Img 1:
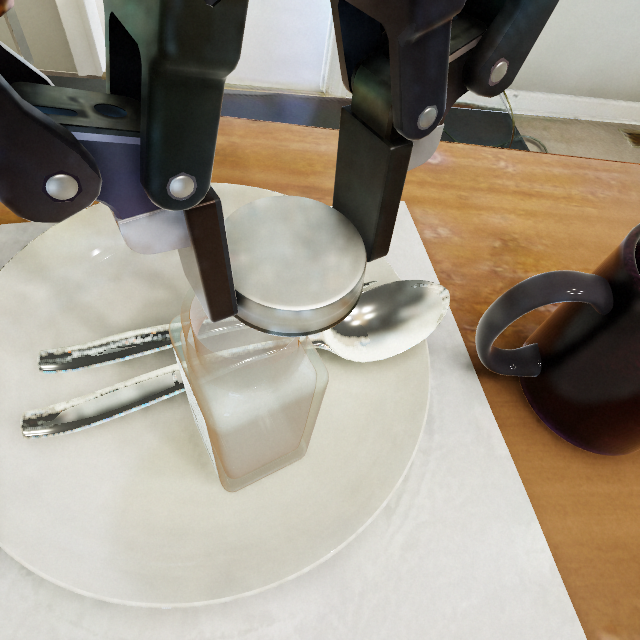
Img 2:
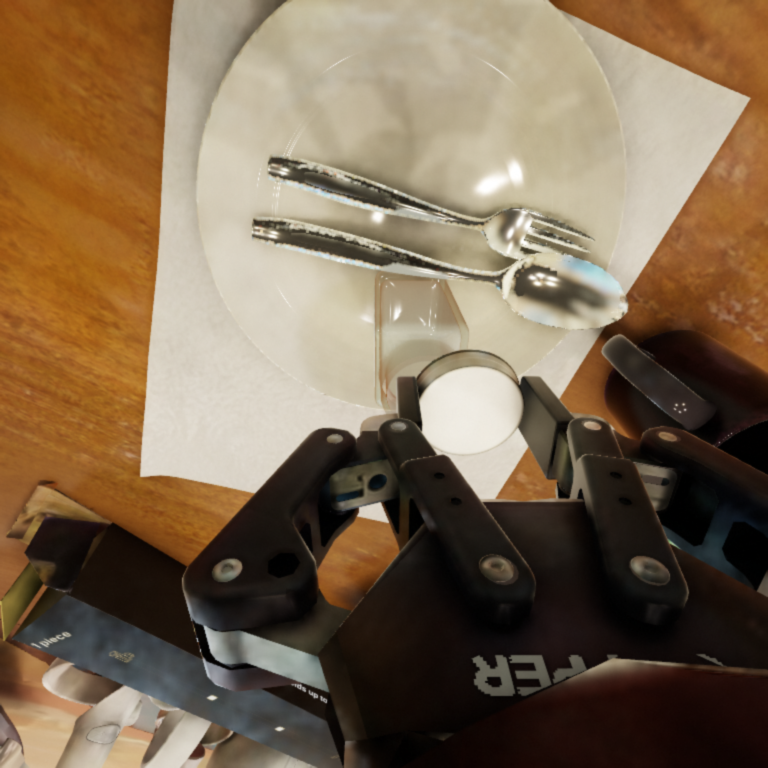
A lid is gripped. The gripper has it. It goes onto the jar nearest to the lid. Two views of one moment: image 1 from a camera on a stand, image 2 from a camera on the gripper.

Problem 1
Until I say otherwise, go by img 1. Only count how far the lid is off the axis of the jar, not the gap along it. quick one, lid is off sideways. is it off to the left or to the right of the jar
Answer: to the right

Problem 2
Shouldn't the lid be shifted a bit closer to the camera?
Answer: Yes

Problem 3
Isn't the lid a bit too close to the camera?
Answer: No
